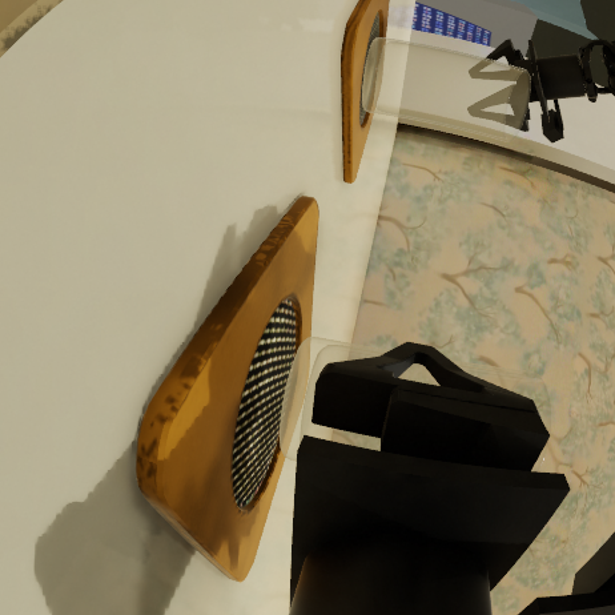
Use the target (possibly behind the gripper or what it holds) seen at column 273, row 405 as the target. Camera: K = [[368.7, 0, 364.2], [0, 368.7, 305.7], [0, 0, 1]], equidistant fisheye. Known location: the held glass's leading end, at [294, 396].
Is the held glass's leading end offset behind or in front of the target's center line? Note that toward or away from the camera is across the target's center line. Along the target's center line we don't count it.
behind

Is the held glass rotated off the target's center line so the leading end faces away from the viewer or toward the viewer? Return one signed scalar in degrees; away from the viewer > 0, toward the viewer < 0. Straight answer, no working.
1

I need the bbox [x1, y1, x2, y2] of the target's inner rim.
[233, 297, 301, 509]

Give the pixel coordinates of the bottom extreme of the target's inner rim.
[252, 508]

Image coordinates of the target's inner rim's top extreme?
[297, 302]

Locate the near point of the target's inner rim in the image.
[241, 400]

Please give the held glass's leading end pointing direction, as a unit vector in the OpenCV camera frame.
[-0.98, -0.17, 0.04]

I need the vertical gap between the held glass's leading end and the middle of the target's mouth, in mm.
5

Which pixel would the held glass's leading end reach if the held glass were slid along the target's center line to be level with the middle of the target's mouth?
[284, 394]

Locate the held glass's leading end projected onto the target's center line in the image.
[285, 408]
